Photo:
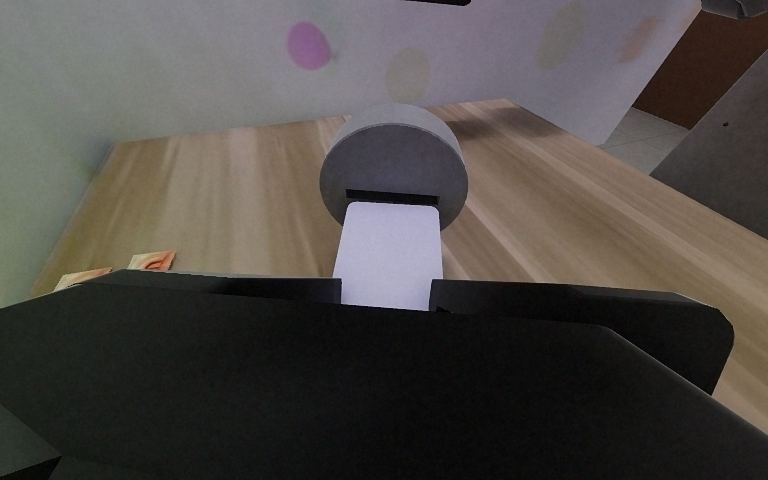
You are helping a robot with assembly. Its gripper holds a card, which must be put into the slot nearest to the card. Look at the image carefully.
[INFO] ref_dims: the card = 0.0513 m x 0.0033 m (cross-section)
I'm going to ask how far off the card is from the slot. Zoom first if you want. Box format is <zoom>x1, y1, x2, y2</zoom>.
<zoom>280, 140, 490, 350</zoom>
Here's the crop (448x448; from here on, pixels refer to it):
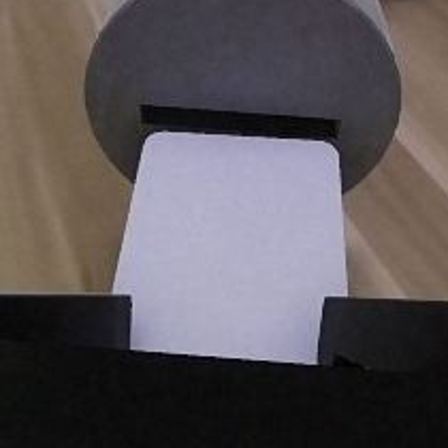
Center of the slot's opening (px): (239, 121)
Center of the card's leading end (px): (241, 140)
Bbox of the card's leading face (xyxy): [152, 131, 331, 149]
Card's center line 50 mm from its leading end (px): (228, 309)
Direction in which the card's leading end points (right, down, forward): [0.08, -0.81, 0.58]
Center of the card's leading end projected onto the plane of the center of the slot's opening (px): (242, 128)
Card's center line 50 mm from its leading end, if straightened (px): (230, 296)
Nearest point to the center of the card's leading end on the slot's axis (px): (238, 133)

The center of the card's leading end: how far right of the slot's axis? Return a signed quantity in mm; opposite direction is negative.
1

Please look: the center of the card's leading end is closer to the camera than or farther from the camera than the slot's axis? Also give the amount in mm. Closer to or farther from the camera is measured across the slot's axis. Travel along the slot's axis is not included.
Farther, 2 mm

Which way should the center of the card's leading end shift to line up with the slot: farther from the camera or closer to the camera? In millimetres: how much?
Closer, 2 mm

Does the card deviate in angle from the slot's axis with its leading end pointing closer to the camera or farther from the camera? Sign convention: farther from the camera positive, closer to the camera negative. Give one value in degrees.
-6.7

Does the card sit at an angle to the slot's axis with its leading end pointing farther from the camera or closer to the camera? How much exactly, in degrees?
Closer, 6.7°

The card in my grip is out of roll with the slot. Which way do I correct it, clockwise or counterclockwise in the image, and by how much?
Clockwise, by 1.6°.

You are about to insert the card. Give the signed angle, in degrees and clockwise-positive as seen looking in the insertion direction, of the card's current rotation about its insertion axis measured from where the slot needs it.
-1.6°
